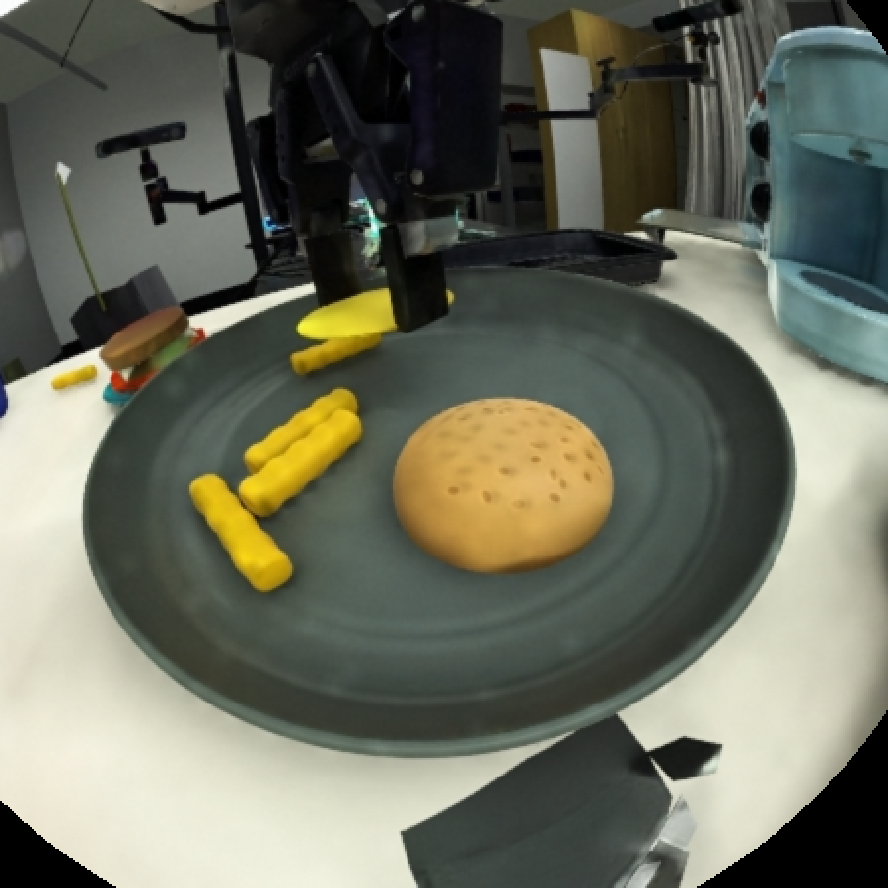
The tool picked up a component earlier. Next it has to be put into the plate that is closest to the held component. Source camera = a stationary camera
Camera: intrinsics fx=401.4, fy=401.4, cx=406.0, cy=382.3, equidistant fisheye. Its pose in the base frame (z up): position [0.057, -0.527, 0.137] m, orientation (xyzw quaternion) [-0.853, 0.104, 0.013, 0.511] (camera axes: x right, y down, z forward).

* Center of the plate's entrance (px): (422, 348)
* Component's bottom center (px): (379, 310)
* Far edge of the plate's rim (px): (402, 273)
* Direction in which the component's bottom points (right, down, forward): [0.12, 0.88, 0.45]
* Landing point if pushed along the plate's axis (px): (381, 328)
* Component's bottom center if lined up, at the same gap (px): (419, 328)

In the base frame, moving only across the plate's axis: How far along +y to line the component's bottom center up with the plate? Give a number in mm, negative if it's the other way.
-28.3

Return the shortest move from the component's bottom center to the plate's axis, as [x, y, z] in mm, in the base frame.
[11.7, -28.3, 0.0]

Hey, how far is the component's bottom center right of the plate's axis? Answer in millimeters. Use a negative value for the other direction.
-14.4

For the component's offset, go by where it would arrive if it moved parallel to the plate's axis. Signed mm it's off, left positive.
14.4 mm

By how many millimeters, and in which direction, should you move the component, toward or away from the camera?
27.0 mm toward the camera

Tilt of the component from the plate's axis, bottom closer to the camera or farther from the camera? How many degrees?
1° closer

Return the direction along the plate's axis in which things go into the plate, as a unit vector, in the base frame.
[0.00, 0.00, -1.00]

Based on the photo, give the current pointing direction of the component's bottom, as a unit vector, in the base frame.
[-0.01, -0.02, -1.00]
